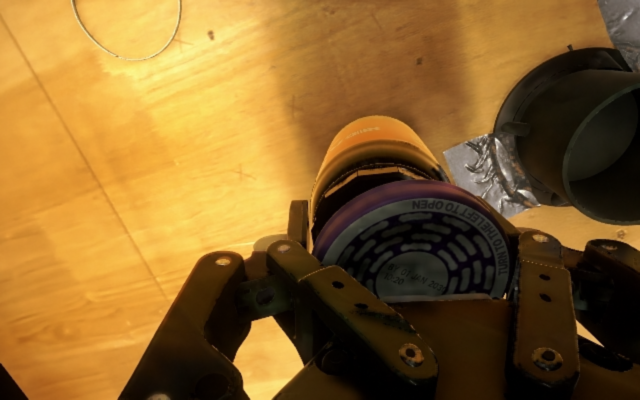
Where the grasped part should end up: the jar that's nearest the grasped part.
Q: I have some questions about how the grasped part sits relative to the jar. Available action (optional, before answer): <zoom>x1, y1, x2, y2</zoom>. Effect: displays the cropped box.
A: <zoom>260, 110, 540, 390</zoom>
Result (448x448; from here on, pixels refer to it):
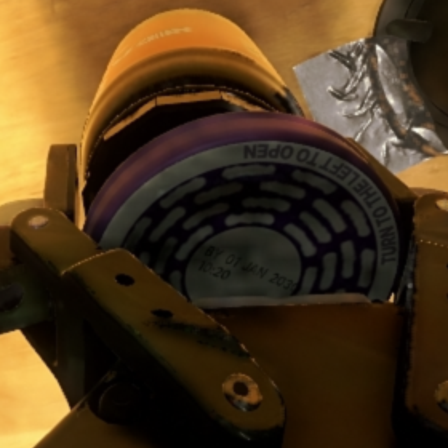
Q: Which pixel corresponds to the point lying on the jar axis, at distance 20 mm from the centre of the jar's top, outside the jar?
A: (203, 252)
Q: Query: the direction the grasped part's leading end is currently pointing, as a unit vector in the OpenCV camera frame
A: [-0.03, -0.43, 0.90]
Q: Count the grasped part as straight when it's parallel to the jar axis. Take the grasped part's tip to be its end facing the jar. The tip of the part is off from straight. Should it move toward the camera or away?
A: away
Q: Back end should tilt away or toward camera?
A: toward
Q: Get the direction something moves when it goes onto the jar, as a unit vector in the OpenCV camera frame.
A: [0.11, -0.35, 0.93]
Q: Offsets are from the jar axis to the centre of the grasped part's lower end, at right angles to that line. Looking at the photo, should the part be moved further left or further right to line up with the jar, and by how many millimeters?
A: Further left, 6.4 mm
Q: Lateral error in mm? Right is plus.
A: 6.4 mm
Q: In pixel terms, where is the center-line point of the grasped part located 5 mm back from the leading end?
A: (239, 267)
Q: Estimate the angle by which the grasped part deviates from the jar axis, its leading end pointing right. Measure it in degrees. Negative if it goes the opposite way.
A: -7
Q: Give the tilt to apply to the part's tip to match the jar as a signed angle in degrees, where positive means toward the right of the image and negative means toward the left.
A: +7°
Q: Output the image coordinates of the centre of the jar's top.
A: (199, 211)
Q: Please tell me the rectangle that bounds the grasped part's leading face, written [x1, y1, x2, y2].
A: [79, 109, 389, 367]
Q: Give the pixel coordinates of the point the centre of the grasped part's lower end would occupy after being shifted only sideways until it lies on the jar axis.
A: (204, 258)
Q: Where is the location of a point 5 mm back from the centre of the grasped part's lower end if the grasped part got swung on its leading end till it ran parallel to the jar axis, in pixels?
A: (236, 265)
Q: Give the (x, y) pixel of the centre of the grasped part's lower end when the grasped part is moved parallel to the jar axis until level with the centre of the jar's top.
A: (224, 206)
